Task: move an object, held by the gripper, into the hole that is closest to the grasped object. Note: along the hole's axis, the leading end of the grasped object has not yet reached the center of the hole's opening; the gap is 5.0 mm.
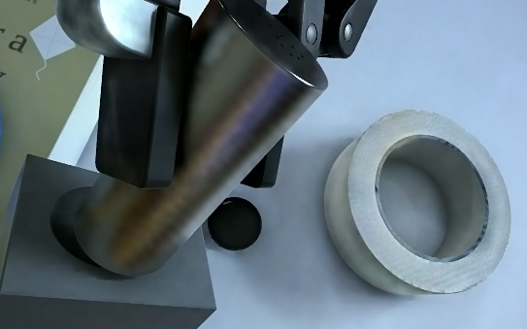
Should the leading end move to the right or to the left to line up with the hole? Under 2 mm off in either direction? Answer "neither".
left

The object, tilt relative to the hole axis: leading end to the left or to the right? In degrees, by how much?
3° left

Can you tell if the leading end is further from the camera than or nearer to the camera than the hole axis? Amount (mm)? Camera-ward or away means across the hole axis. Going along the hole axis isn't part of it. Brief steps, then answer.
Leading end at (126, 232), hole at (108, 225)
Gap along the axis ≈ 5.0 mm
Pushed straight in, it lands at (120, 241)
Its miss has a component of 9.1 px nearer to the camera
Scale that way ≈ 2.32 px/mm
Offset = 9.1 / 2.32 = 3.9 mm
Answer: 3.9 mm nearer

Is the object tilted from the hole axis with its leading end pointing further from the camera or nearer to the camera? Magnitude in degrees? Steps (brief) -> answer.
Leading end at (126, 232)
50 mm back along its center line: (210, 123)
If it were straight, that would be at (203, 116)
The difference has a component of 1.6 px nearer to the camera
At about 1.76 px/mm, that's 1.6 / 1.76 = 0.9 mm
Its tail end leans asin(0.9 / 50) = 1° that way, so its leading end points further from the camera
Answer: 1° further

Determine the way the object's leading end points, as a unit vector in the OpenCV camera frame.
[-0.64, 0.60, 0.48]
